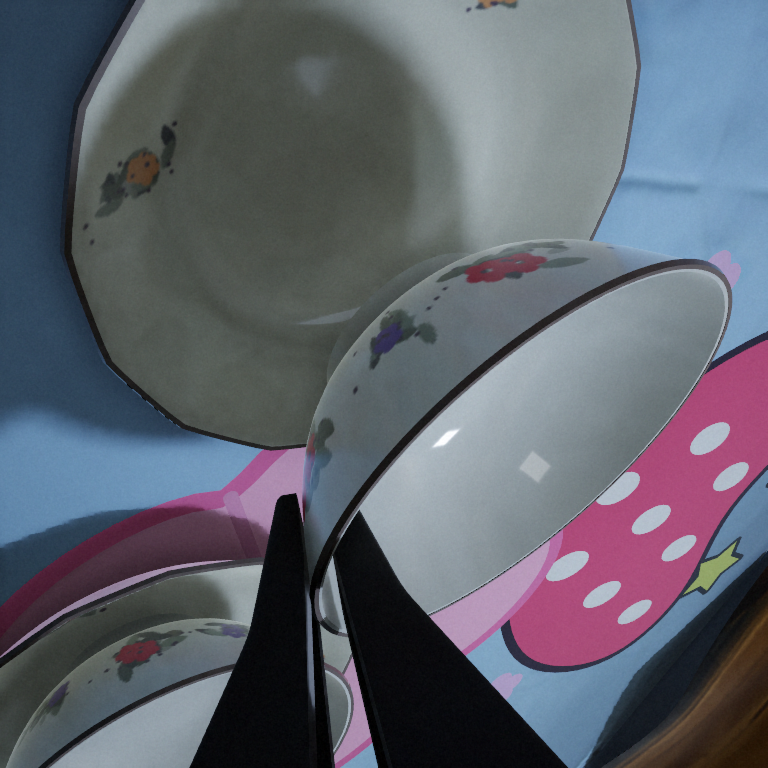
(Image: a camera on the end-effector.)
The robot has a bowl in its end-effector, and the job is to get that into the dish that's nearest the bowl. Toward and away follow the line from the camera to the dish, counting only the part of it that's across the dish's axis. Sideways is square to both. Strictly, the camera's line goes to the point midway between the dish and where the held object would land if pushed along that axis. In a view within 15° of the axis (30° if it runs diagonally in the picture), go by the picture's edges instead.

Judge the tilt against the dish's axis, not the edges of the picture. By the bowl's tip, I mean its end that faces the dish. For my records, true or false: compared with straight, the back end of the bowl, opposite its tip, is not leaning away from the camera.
False

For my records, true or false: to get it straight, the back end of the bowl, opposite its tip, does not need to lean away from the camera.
True

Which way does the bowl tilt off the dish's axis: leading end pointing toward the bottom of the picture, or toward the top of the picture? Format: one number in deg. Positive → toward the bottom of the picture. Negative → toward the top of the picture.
-2

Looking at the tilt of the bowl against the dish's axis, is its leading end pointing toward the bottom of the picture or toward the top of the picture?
Up

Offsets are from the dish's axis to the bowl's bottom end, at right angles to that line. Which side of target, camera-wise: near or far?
Far.

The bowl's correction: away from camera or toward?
Toward the camera.

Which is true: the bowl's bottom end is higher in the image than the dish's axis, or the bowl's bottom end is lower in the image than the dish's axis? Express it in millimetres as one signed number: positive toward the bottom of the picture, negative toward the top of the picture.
15.0

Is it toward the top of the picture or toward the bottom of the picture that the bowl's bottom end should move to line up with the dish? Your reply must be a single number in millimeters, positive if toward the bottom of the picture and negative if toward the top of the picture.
-15.0
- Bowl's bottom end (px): [412, 334]
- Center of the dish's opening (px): [392, 204]
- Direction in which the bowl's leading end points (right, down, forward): [-0.56, -0.67, 0.48]
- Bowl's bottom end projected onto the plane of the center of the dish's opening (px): [394, 315]
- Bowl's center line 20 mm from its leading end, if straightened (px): [469, 394]
